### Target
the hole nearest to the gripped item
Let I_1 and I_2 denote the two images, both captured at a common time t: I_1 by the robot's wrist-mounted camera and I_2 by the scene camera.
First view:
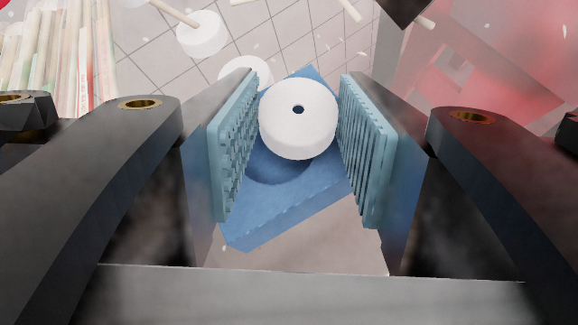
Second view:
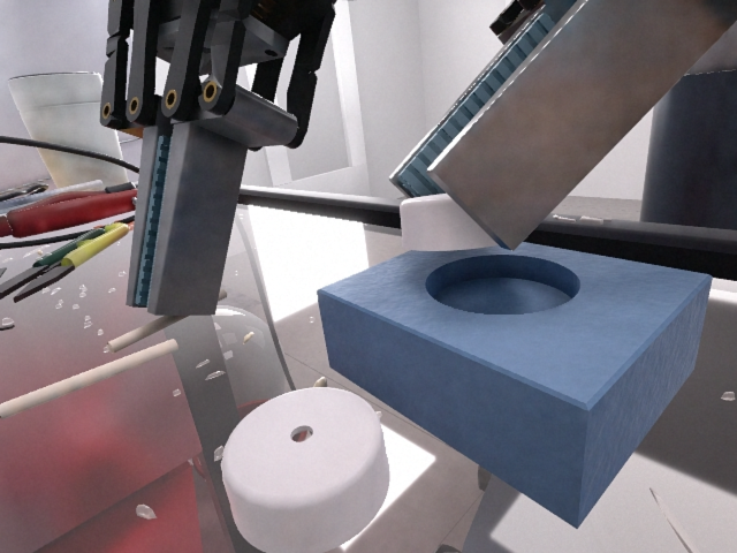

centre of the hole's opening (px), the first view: x=275, y=145
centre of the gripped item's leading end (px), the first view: x=297, y=124
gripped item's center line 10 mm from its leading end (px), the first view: x=298, y=111
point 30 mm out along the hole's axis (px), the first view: x=255, y=103
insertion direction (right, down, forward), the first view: [0.17, 0.41, 0.90]
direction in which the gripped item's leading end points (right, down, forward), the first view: [0.00, 0.38, 0.93]
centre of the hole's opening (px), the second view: x=498, y=280
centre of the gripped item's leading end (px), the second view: x=462, y=239
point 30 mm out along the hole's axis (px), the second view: x=498, y=150
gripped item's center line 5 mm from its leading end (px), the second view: x=460, y=220
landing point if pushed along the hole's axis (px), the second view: x=463, y=268
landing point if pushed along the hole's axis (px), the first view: x=300, y=134

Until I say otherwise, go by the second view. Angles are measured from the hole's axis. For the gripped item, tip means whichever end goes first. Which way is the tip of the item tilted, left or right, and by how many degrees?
Right, 2 degrees

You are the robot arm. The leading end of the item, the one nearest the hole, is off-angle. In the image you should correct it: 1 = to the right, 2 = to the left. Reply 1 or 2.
2

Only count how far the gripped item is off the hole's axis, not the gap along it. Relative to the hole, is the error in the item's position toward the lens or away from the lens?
Away from the lens

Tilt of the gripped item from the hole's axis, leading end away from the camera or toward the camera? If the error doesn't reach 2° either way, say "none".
toward

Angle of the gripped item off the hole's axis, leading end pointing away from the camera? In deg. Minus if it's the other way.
-10

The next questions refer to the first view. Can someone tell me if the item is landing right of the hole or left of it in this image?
It's landing right of it.

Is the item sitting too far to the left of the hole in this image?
No

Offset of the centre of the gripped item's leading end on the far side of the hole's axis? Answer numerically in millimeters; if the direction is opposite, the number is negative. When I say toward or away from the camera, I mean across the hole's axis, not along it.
+0.9
